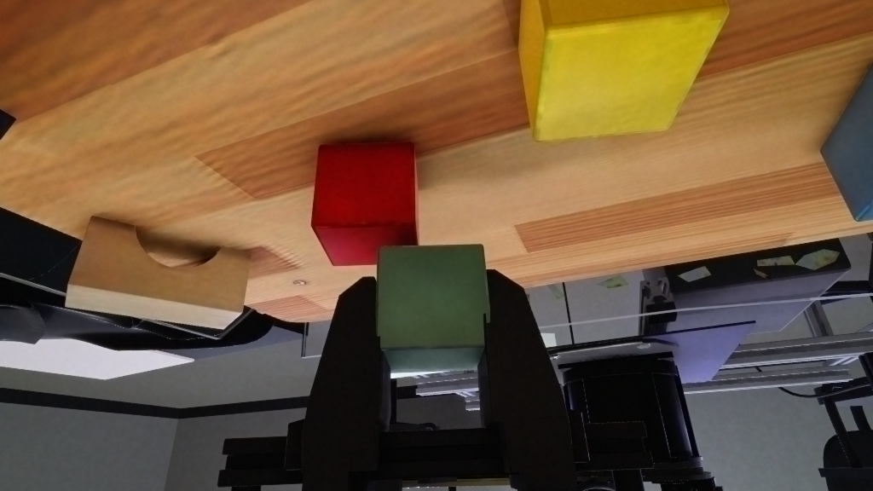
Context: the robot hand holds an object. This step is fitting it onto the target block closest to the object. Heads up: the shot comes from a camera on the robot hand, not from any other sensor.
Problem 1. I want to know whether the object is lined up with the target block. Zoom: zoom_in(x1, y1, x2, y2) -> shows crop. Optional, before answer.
zoom_in(260, 0, 710, 450)
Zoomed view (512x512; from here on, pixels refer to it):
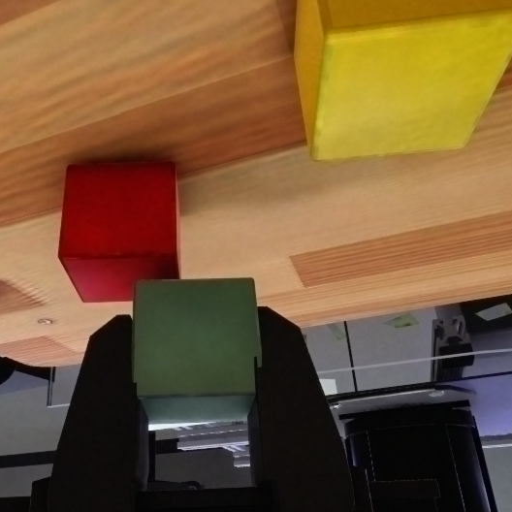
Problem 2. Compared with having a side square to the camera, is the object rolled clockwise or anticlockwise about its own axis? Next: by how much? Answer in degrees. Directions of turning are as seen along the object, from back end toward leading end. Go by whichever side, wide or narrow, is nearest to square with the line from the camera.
Clockwise, 1 degree
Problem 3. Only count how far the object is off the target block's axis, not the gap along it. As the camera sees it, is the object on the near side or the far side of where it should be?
the near side
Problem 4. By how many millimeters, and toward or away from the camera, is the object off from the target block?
4 mm toward the camera.
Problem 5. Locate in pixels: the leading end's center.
x=193, y=302
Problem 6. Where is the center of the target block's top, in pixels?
x=124, y=281
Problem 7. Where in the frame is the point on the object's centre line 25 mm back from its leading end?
x=197, y=397
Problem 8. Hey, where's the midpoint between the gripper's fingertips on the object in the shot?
x=194, y=330
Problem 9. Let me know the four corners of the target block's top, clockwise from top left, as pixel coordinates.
x=55, y=258, x=176, y=254, x=182, y=301, x=81, y=304
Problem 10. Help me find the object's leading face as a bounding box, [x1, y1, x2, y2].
[132, 276, 255, 324]
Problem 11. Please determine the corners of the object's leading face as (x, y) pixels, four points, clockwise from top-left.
x=132, y=279, x=255, y=276, x=243, y=322, x=142, y=324
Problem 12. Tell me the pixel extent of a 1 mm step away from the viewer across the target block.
1.6
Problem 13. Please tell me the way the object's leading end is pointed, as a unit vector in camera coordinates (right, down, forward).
[-0.04, -0.89, 0.45]
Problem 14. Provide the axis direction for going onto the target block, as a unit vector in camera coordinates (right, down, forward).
[-0.03, -0.90, 0.44]
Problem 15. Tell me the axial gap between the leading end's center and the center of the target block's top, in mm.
8 mm
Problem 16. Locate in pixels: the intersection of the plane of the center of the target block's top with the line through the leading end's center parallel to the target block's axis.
x=192, y=275
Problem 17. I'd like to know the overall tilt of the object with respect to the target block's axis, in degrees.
1 degree
